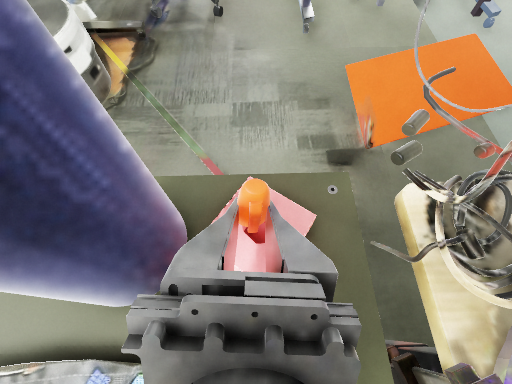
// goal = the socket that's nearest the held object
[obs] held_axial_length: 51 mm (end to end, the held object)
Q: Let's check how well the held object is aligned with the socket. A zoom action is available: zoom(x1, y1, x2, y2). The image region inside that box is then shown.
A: zoom(180, 150, 290, 260)
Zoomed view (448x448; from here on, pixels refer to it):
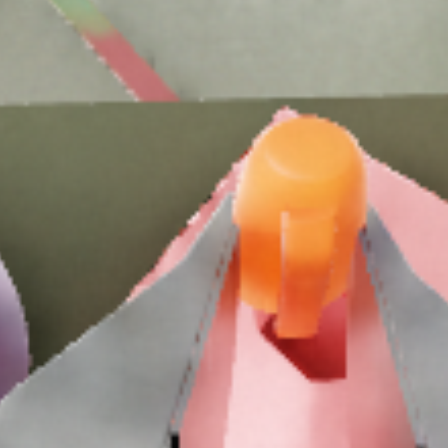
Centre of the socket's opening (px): (322, 314)
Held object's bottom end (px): (291, 276)
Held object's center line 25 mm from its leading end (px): (299, 223)
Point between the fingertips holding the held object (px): (302, 229)
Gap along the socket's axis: 6.8 mm
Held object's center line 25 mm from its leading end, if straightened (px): (286, 218)
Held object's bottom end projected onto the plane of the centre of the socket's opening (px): (292, 290)
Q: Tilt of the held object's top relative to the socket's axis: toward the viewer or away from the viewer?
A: Toward
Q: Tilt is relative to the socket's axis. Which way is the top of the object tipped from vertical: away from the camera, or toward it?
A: toward
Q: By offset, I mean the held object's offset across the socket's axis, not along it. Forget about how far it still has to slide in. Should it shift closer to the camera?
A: Yes
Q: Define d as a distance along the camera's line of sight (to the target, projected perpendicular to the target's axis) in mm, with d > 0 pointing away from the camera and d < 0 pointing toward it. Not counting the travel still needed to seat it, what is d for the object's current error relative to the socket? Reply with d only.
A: 5.1
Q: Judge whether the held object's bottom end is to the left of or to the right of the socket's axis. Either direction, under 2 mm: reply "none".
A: Left
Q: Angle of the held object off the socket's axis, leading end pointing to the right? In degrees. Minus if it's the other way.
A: -5
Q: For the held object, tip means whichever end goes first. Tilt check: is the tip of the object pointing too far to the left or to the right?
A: left
